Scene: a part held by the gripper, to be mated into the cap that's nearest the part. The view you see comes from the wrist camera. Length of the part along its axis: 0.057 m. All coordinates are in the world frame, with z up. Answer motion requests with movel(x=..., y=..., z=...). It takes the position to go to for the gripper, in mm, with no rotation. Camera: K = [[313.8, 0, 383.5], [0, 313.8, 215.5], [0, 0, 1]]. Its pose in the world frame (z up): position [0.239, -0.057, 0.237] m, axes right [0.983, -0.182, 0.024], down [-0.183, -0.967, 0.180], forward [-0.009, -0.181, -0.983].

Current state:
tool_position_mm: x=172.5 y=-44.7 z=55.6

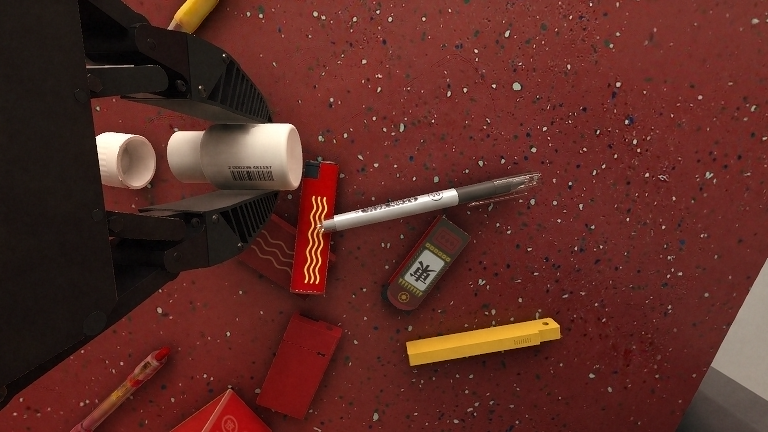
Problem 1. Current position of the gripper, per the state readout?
x=172.5 y=-44.7 z=55.6

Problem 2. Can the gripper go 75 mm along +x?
movel(x=247.5, y=-44.7, z=55.6)
